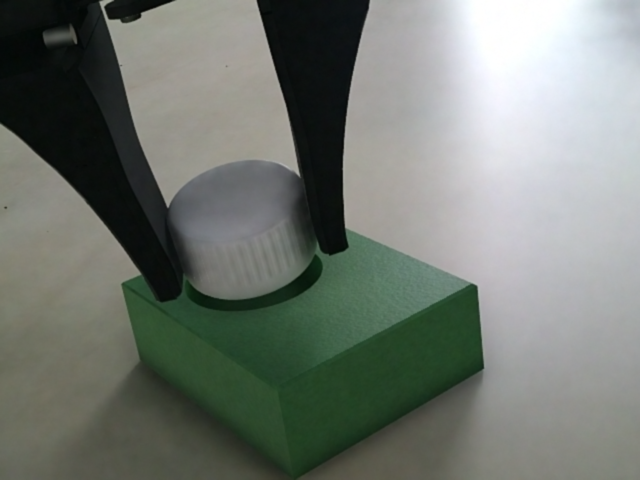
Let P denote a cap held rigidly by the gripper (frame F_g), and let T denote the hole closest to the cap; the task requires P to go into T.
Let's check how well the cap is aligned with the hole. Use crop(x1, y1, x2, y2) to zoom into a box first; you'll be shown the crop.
crop(150, 150, 420, 420)
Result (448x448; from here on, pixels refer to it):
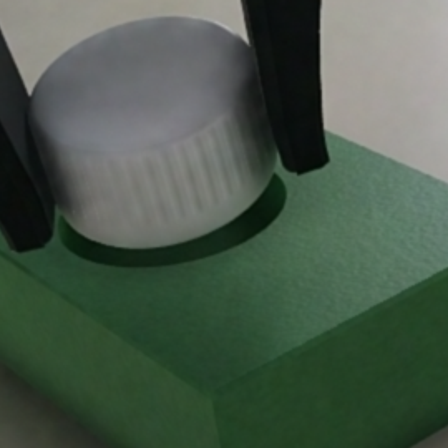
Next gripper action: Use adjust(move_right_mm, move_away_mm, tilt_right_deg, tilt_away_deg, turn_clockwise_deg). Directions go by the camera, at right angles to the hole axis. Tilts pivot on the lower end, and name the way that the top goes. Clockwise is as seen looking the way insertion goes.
adjust(-0.3, 6.5, 5, 13, 0)
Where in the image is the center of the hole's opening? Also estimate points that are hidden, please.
(172, 208)
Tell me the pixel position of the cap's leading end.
(167, 171)
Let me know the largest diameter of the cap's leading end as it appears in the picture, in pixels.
228 px
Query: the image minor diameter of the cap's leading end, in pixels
140 px
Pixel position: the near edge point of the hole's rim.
(182, 263)
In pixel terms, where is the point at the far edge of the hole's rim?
(162, 159)
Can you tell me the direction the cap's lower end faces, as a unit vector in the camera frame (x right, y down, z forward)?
[0.19, 0.76, 0.62]
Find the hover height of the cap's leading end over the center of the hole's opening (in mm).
9.8 mm
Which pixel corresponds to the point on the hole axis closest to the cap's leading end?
(162, 154)
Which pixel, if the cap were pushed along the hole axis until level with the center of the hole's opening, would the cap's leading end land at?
(177, 226)
